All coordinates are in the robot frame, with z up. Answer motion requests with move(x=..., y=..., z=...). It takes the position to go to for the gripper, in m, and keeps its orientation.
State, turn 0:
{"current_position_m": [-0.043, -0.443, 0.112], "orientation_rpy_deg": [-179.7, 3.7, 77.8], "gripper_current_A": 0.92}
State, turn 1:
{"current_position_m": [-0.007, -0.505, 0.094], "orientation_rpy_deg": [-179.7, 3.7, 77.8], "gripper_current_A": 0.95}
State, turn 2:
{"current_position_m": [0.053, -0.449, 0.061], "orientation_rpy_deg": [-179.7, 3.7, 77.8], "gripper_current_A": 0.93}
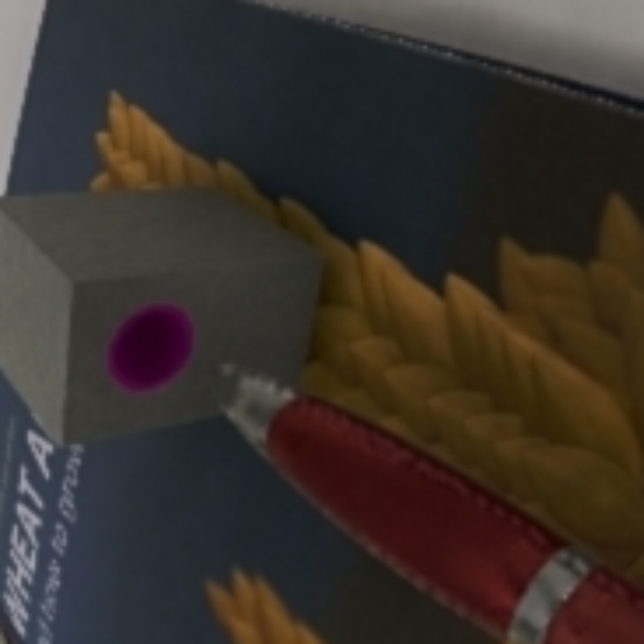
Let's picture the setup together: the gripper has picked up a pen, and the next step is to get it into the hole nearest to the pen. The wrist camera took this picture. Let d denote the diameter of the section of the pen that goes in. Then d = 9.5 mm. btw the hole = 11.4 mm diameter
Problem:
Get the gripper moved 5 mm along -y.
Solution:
move(x=0.053, y=-0.454, z=0.061)
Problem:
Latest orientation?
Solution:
[-179.7, 3.7, 77.8]
